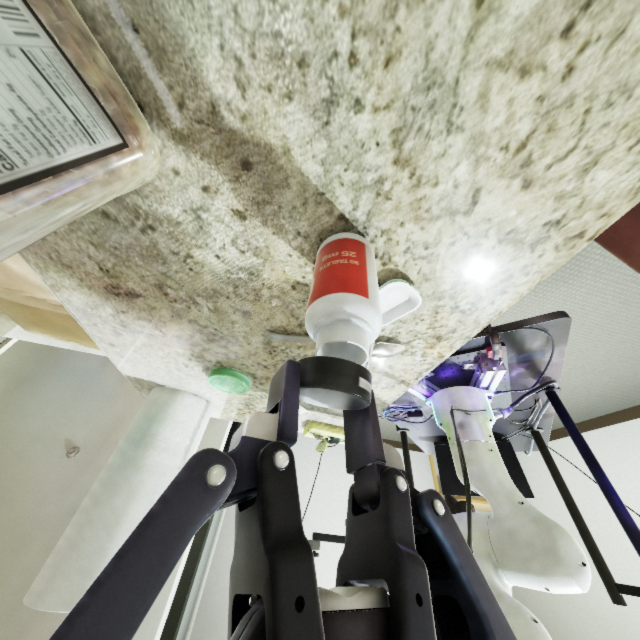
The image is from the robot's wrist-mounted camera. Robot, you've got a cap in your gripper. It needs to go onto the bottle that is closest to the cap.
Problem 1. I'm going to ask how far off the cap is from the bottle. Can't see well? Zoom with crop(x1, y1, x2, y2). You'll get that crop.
crop(290, 300, 430, 440)
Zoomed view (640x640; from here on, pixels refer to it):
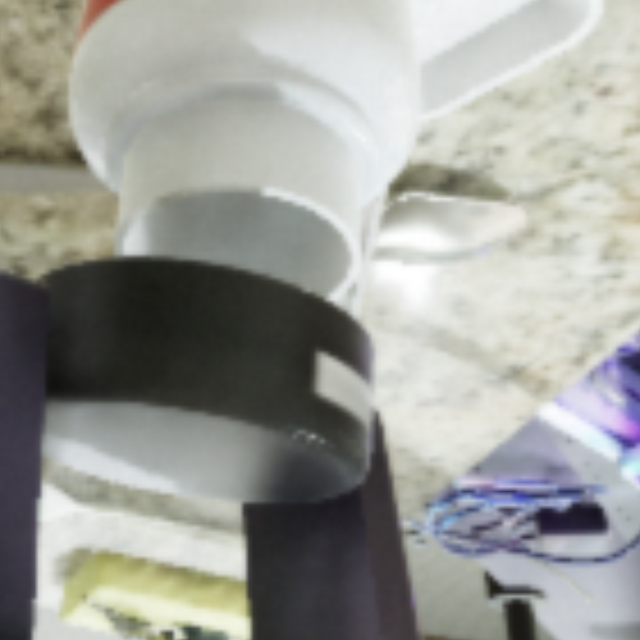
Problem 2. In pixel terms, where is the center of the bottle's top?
(236, 259)
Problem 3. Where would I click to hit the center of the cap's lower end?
(195, 329)
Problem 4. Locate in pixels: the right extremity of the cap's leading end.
(373, 354)
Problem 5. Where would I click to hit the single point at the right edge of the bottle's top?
(362, 267)
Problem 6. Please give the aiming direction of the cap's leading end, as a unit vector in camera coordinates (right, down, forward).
[0.16, -0.83, 0.53]
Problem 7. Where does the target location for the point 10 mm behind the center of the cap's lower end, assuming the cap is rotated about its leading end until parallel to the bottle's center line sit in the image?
(190, 411)
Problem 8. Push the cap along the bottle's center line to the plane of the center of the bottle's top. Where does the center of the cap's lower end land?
(202, 221)
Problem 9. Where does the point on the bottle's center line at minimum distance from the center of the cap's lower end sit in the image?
(232, 364)
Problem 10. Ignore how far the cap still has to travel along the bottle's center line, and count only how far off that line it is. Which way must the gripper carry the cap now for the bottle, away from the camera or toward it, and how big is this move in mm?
Away from the camera, 7.8 mm.
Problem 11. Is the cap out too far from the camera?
No
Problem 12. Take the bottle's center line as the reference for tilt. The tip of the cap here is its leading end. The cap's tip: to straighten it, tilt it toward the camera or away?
Away, by 9.5°.
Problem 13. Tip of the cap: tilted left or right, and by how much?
Right by 4.3°
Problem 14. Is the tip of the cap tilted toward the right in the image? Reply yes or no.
yes
